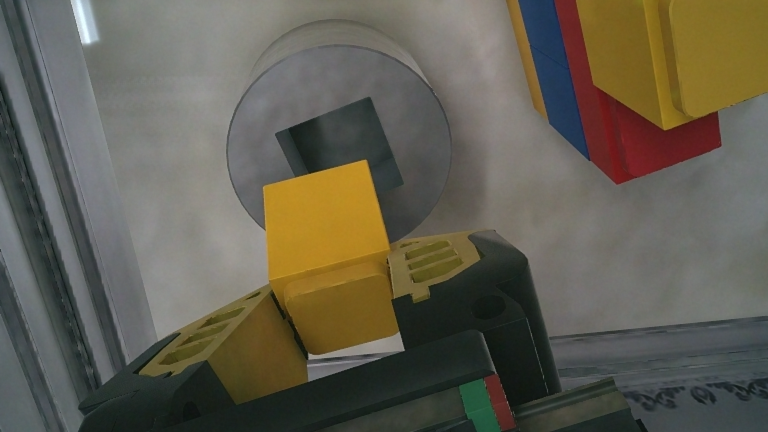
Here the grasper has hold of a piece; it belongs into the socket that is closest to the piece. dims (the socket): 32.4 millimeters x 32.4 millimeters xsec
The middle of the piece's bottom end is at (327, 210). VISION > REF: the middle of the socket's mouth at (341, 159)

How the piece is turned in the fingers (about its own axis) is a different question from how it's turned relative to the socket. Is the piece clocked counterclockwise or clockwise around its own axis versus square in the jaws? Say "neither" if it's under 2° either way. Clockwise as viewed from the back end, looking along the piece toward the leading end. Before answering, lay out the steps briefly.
Across its leading end, its midline runs from (278, 223) to (376, 198)
Square in the fingers, that would run from (280, 227) to (375, 193)
So it's rolled about 7° clockwise
So: Clockwise
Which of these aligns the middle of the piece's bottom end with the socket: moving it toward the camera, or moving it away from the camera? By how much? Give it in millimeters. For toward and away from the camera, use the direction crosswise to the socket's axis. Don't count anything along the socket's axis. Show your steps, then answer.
Leading end at (327, 210), socket at (341, 159)
Gap along the axis ≈ 13.1 mm
Pushed straight in, it lands at (327, 193)
Its miss has a component of 33.3 px away from the camera
Scale that way ≈ 2.82 px/mm
Offset = 33.3 / 2.82 = 11.8 mm
So: Toward, 11.8 mm
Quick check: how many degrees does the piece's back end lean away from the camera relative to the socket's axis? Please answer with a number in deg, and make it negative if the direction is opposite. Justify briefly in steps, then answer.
If it were straight, the piece would be seen about 26° from end-on
It's seen about 41° from end-on
Its back end leans 41 - 26 = 15° away from the camera, so its leading end points toward the camera
So: 15
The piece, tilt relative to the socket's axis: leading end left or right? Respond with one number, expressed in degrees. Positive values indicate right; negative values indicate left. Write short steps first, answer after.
Leading end at (327, 210)
30 mm back along its center line: (339, 281)
If it were straight, that would be at (328, 259)
The difference has a component of 9.3 px right
At about 3.66 px/mm, that's 9.3 / 3.66 = 2.5 mm
Its back end leans asin(2.5 / 30) = 5° that way, so its leading end points left
So: -5
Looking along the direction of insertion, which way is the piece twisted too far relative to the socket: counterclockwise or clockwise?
clockwise
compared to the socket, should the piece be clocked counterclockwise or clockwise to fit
counterclockwise
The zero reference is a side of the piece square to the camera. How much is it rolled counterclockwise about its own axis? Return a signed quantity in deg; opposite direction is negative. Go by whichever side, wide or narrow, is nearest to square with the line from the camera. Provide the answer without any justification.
7
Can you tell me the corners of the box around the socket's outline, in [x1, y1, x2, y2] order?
[274, 95, 404, 218]
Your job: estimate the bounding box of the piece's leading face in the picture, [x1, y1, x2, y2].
[262, 158, 385, 257]
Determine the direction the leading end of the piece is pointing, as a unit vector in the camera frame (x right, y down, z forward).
[-0.18, -0.66, 0.73]
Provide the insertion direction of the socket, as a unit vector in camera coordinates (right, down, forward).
[-0.09, -0.44, 0.89]
